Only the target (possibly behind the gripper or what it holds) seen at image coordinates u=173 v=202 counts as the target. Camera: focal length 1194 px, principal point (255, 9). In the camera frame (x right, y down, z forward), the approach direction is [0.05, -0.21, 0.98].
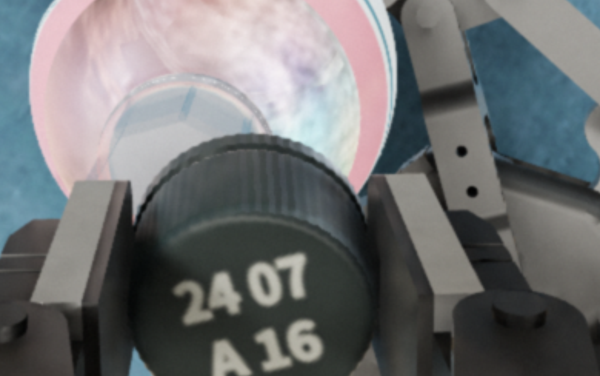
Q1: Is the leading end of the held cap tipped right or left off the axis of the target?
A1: Left
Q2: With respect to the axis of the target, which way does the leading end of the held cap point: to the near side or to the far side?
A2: Near side
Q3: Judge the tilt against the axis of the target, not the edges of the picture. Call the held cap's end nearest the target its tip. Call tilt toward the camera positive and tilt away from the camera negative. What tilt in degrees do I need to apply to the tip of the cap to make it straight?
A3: -7°
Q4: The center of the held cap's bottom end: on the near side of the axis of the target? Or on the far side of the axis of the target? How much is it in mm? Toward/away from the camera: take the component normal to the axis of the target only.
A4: Far side, 1 mm
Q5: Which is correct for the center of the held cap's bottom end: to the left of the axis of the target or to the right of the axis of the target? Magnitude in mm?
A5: Right, 11 mm
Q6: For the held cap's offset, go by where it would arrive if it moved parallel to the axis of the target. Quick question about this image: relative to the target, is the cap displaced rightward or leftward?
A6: It's displaced rightward.
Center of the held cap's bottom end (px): (249, 237)
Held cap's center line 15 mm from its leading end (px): (252, 302)
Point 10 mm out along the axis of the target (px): (164, 230)
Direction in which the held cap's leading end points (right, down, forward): [-0.03, -0.35, 0.94]
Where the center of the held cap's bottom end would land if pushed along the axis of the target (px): (251, 223)
